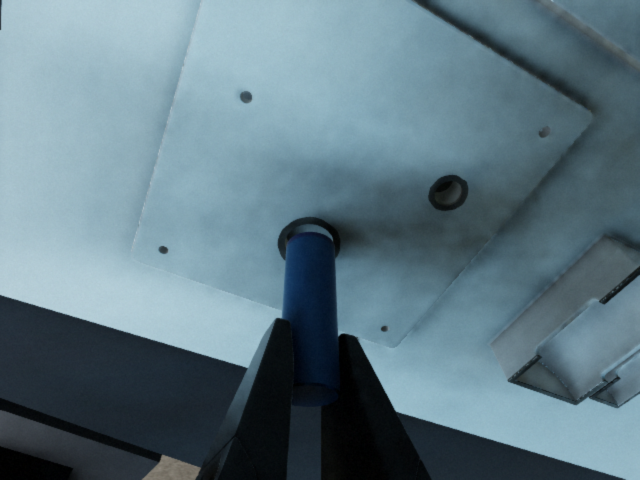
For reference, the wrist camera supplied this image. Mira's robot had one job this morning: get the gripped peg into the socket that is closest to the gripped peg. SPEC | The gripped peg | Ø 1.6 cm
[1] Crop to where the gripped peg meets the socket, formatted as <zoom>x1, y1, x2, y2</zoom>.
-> <zoom>140, 150, 430, 440</zoom>
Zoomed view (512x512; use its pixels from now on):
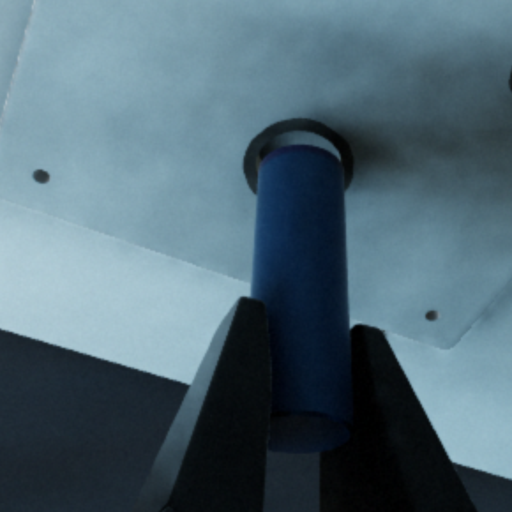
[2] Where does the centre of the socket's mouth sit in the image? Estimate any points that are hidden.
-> (298, 168)
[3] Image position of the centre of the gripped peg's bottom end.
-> (301, 171)
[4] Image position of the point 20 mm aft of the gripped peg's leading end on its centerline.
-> (299, 261)
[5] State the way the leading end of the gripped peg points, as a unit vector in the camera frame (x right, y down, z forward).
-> [0.00, -0.75, 0.66]
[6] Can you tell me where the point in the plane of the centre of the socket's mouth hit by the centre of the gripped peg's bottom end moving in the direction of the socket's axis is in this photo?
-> (301, 156)
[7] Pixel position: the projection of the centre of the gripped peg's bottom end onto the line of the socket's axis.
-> (298, 183)
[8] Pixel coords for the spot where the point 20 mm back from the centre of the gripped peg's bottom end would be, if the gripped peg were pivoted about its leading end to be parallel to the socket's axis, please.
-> (300, 239)
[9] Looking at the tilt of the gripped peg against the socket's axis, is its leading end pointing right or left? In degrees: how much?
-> 0 degrees
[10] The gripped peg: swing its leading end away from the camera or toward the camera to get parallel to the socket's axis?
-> away
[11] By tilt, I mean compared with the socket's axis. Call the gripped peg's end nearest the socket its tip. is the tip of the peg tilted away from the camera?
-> no
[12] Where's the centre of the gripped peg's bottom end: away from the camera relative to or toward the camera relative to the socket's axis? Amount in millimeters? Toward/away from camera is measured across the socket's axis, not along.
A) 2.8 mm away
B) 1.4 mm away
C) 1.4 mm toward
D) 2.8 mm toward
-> D
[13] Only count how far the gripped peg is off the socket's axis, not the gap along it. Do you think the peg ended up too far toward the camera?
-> Yes
